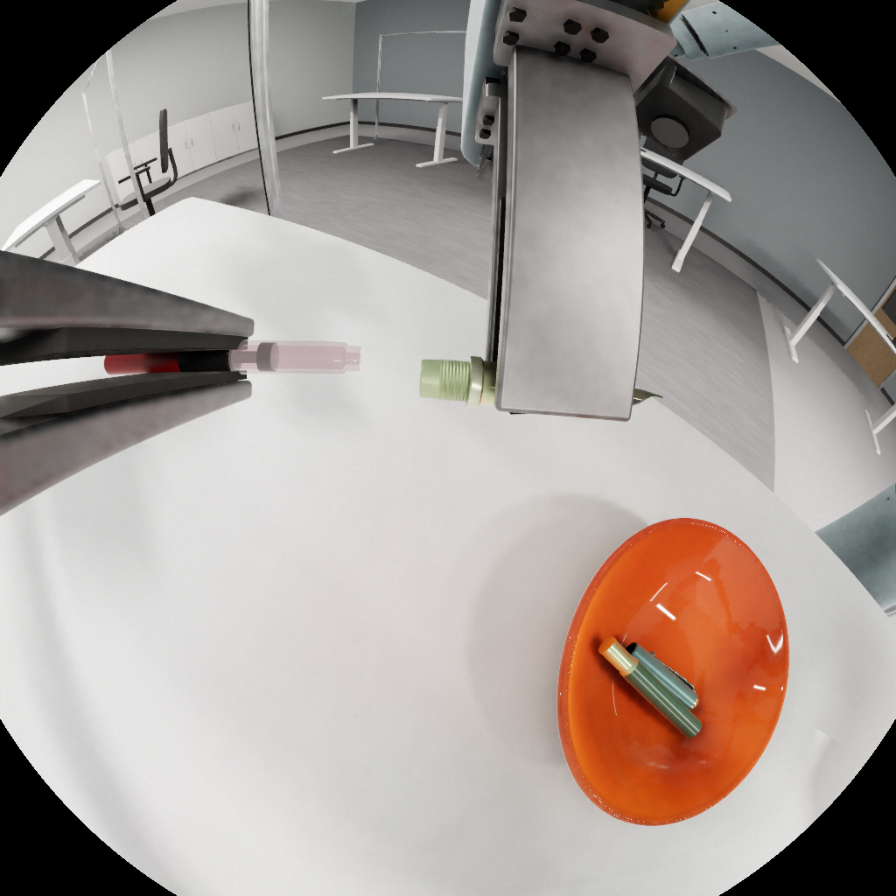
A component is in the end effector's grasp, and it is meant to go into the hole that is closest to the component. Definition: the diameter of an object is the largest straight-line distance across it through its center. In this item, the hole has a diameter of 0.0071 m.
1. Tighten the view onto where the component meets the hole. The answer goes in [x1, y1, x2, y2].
[200, 170, 490, 460]
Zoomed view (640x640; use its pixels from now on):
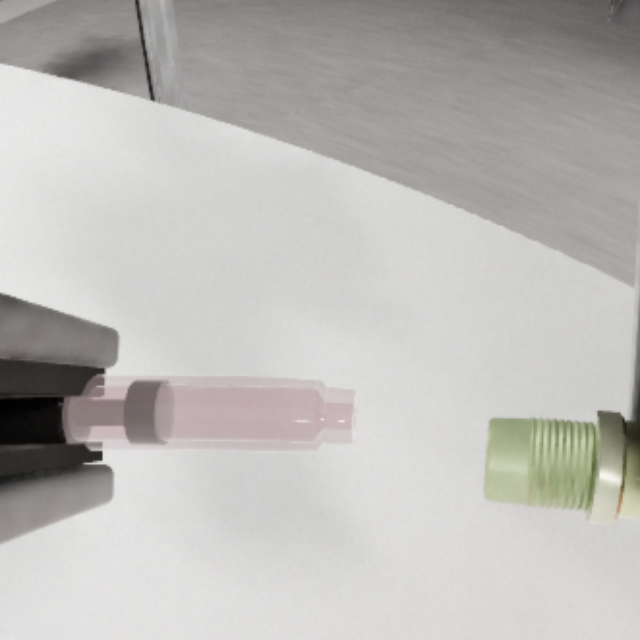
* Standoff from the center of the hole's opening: 13.2 mm
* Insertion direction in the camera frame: [1.00, 0.06, 0.06]
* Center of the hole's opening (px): (486, 459)
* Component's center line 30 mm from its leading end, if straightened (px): (88, 414)
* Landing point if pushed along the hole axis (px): (488, 423)
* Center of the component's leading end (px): (355, 417)
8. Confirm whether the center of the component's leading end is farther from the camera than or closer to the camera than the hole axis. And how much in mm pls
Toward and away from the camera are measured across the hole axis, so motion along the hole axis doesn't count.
Hard to tell from this view: probably between 20.0 mm closer and 2.0 mm farther. A closer look or another angle would help.
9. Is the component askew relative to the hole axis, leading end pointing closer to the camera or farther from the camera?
Farther
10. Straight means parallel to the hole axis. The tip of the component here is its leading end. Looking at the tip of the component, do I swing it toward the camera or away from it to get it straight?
Toward
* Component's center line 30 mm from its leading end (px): (74, 413)
